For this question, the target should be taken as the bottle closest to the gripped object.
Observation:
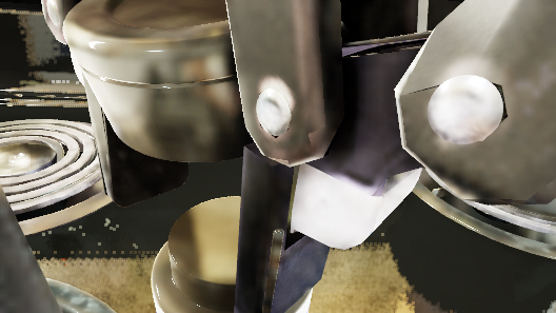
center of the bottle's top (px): x=236, y=232
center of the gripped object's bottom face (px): x=227, y=92
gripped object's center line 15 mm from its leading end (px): x=208, y=11
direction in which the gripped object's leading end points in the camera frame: [0.08, 0.70, 0.71]
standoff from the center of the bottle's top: 38 mm
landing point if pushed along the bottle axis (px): x=228, y=234

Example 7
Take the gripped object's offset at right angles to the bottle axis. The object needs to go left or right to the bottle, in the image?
Right

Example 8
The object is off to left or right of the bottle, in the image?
Left

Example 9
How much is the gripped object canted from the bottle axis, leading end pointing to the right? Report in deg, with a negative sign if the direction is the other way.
11

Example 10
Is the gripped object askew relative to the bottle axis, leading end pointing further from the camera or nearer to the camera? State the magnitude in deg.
further, 10 degrees

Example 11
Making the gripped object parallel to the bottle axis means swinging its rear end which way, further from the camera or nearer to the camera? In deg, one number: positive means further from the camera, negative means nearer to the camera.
10

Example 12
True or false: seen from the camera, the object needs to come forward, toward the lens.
False

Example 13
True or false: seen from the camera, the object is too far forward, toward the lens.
True
